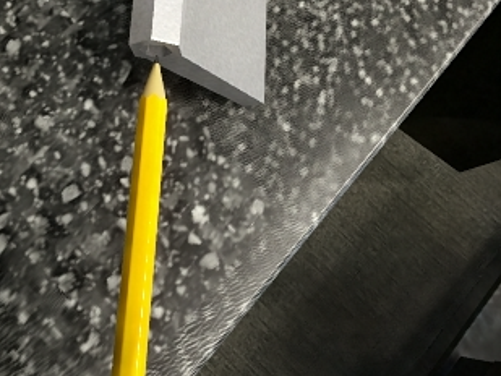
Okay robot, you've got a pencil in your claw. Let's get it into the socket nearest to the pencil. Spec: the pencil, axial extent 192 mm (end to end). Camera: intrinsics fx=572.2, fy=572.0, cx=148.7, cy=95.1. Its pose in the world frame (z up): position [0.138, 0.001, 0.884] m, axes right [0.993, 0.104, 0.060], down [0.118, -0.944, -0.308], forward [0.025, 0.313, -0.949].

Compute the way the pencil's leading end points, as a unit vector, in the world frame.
[-0.01, 1.00, -0.09]
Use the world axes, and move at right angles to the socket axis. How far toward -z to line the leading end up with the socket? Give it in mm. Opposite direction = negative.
-2
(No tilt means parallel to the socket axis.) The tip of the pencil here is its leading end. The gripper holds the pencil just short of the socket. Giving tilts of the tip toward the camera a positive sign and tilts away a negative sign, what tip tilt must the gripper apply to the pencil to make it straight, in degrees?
+4.9°
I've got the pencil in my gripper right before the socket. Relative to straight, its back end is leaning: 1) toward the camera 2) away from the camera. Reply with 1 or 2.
1
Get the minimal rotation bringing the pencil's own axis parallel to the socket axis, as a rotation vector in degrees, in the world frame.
[5, 0, 0]
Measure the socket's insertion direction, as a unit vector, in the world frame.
[-0.02, 1.00, 0.00]
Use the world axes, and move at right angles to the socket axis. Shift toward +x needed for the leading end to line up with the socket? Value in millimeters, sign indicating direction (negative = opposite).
-1
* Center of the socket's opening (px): (156, 50)
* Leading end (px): (157, 55)
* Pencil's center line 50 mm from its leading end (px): (140, 238)
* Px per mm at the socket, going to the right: 3.7
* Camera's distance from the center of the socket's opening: 15.7 cm
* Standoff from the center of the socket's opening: 0 mm
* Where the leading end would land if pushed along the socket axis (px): (157, 53)
